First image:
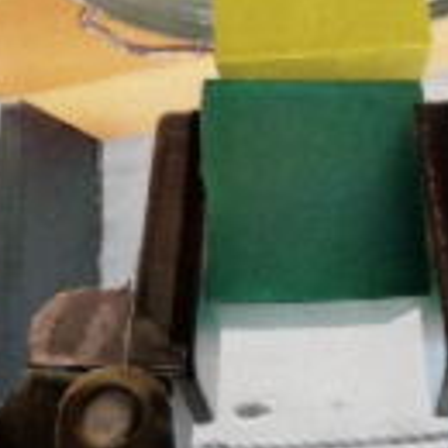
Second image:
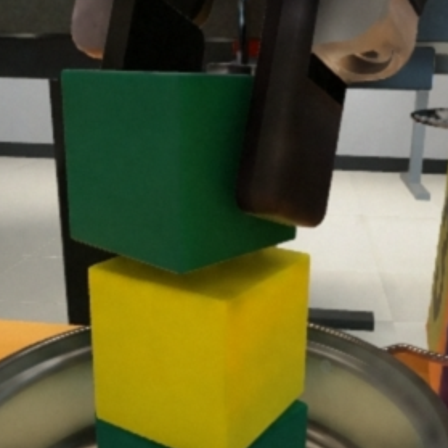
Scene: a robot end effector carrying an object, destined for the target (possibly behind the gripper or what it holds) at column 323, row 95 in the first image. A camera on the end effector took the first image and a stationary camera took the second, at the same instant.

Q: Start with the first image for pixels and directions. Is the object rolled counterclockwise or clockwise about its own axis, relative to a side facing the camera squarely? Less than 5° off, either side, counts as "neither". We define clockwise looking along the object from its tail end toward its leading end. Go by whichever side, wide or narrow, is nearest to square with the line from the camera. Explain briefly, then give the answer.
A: Across its leading end, its midline runs from (196, 116) to (396, 117)
Square to the camera, that would run from (197, 122) to (399, 110)
So it's rolled about 10° clockwise
=> Clockwise
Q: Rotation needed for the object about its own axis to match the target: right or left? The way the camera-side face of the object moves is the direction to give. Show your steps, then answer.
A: Across its leading end, its midline runs from (196, 116) to (396, 117)
Matched to the target, that would run from (197, 122) to (399, 110)
So it's rolled about 10° right
=> Left
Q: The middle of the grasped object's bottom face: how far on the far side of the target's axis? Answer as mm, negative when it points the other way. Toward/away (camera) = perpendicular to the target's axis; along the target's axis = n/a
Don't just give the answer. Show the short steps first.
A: The first image: leading end at (298, 118), target at (323, 95)
The second image: leading end at (185, 239), target at (204, 259)
Let g be the gap along the axis, d the offset away from the first image's camera, and s the offset to the right in the first image
s ≈ -3.9 mm
In the first image it looks 3.0 mm out along the axis: 0.93 g + 0.36 d + 0.01 s = 3.0
In the second image it looks 3.6 mm out along the axis: 0.95 g - 0.26 d - 0.18 s = 3.6
Solving: g = 3.1 mm, d = 0.3 mm
=> 0.3
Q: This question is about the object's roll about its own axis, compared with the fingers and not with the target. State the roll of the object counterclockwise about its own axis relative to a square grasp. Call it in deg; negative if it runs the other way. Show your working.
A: Across its leading end, its midline runs from (196, 116) to (396, 117)
Square in the fingers, that would run from (197, 123) to (399, 110)
So it's rolled about 11° clockwise
=> -11
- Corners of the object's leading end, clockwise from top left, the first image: (201, 76), (423, 77), (374, 148), (192, 148)
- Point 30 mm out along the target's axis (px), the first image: (339, 299)
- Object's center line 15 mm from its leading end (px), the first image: (304, 217)
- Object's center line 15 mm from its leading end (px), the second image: (185, 156)
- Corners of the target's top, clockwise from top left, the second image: (84, 266), (189, 228), (313, 252), (227, 302)
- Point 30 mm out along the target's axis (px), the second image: (204, 88)
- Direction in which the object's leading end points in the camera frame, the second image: [-0.03, 0.96, 0.26]
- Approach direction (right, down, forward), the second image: [-0.03, 0.96, 0.28]
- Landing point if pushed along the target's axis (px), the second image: (185, 256)
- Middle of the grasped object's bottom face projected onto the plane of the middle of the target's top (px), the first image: (297, 98)
